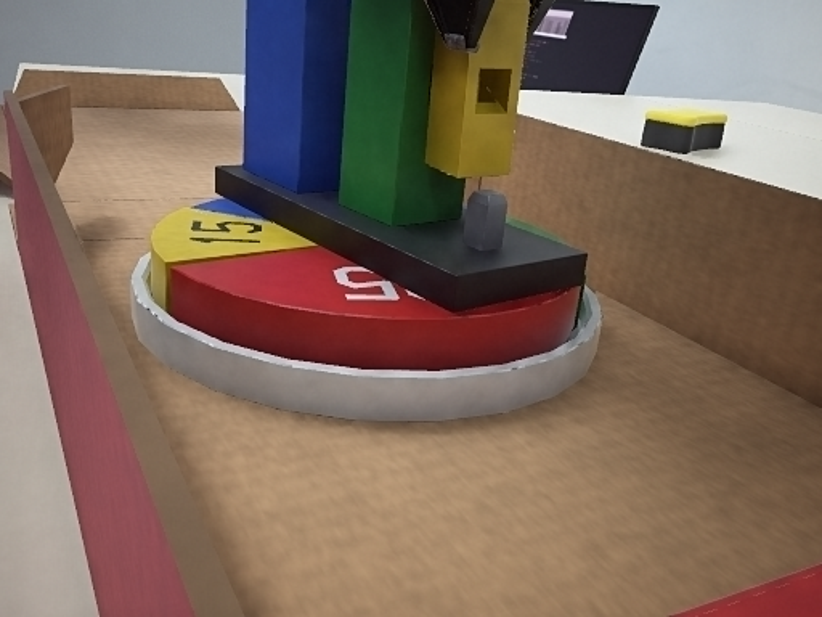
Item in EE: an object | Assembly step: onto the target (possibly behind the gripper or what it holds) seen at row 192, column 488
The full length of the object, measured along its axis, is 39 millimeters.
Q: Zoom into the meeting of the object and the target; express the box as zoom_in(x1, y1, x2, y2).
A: zoom_in(360, 20, 570, 230)
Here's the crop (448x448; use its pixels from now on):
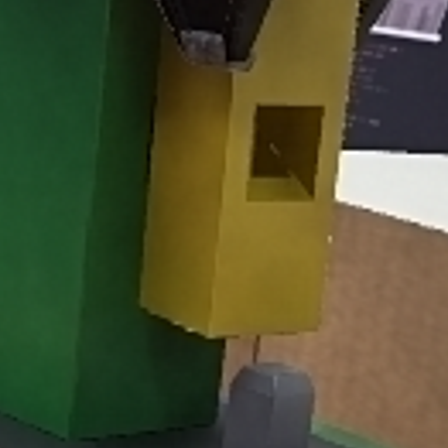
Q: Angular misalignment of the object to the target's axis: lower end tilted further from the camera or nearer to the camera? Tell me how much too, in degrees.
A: 2° further
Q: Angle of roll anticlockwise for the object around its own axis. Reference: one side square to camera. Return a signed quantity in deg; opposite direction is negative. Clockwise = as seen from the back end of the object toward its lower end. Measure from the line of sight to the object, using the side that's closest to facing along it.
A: +34
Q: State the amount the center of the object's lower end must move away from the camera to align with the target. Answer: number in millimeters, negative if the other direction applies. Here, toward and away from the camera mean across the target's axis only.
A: -8
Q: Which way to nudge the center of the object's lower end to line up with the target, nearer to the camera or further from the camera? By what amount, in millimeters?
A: 8 mm nearer
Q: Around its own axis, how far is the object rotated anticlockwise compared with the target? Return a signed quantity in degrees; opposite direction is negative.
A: -9
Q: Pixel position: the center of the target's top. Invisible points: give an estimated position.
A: (275, 368)
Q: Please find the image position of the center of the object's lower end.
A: (227, 320)
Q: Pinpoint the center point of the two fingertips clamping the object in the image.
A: (272, 64)
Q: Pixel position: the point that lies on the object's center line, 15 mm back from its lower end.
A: (242, 175)
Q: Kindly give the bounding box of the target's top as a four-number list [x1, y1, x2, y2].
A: [235, 359, 315, 376]
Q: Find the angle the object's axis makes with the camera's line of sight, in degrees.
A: 78
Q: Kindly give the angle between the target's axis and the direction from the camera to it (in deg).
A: 78
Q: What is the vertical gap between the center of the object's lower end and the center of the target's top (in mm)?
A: 3
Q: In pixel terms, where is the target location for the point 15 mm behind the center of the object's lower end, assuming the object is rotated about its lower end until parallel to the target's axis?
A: (245, 175)
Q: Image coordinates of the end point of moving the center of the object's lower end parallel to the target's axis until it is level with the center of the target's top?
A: (224, 346)
